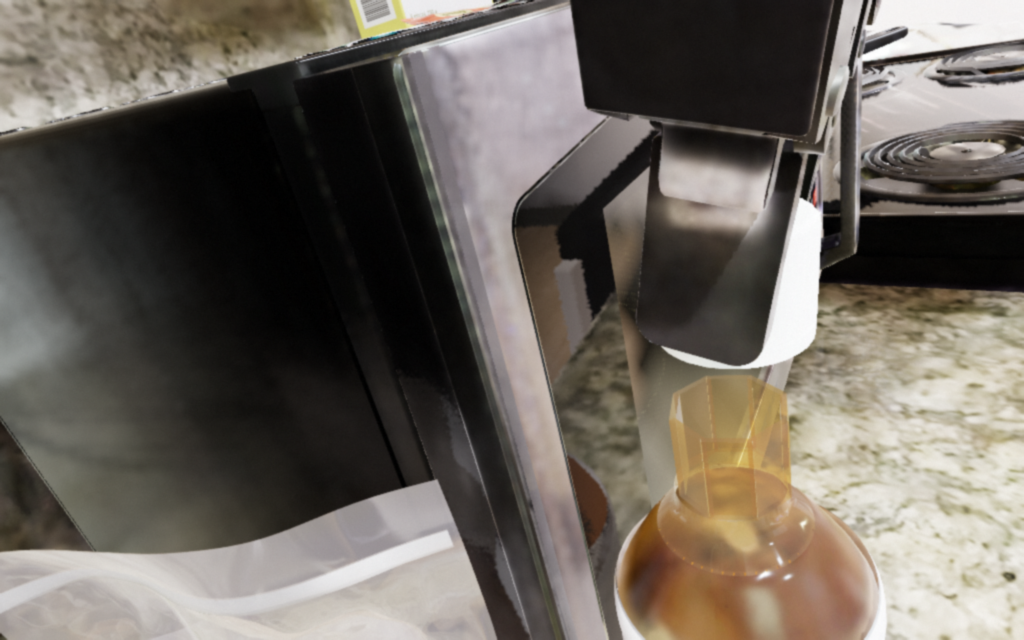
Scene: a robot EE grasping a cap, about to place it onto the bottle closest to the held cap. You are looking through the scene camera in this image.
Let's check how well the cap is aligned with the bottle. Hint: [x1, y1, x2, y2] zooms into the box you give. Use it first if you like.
[630, 200, 910, 480]
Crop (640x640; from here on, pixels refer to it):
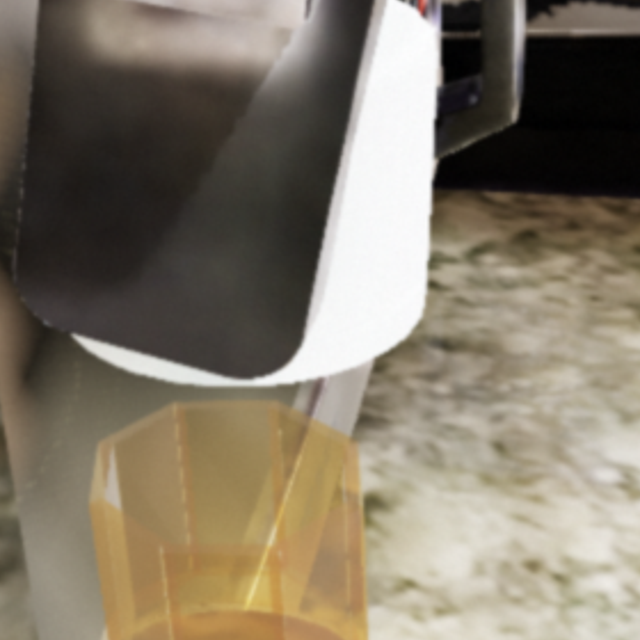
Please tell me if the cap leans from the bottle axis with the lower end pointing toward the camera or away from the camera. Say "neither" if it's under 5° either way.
neither
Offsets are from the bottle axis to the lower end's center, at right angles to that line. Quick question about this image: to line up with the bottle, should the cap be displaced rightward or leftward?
It should be displaced leftward.
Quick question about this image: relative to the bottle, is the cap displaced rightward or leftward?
It's displaced rightward.
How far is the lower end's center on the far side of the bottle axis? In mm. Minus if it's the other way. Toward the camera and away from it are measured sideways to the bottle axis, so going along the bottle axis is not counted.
+1
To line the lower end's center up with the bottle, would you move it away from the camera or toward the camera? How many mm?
1 mm toward
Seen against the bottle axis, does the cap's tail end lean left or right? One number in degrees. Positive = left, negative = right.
-1
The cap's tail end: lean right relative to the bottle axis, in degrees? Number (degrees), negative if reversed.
+1
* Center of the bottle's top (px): (221, 472)
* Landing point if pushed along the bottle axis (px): (248, 464)
